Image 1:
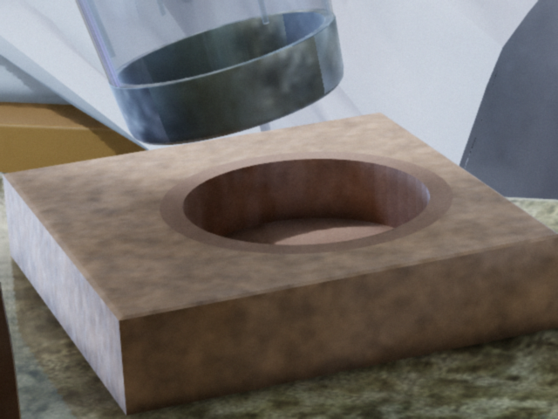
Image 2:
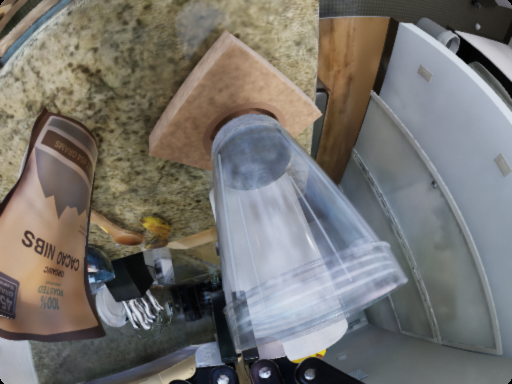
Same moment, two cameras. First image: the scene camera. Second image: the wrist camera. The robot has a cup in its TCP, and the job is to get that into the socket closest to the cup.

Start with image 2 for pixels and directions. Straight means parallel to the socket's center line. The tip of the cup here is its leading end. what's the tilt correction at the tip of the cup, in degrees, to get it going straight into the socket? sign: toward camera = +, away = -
+14°

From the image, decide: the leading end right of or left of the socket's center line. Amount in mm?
0.4 mm left

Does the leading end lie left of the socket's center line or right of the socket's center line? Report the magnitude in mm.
0.4 mm left

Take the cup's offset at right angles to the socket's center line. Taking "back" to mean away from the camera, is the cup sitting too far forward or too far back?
too far forward

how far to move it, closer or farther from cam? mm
farther, 20.4 mm
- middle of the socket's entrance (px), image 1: [306, 199]
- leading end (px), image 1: [239, 108]
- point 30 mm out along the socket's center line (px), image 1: [301, 111]
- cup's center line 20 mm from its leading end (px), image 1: [221, 49]
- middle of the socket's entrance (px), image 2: [245, 136]
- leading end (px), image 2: [249, 146]
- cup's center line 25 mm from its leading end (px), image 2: [256, 162]
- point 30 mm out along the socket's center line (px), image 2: [254, 157]
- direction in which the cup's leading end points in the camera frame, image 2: [-0.27, -0.71, 0.65]
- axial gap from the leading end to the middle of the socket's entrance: 30.6 mm
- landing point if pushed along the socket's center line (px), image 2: [240, 124]
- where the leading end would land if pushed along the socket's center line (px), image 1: [244, 198]
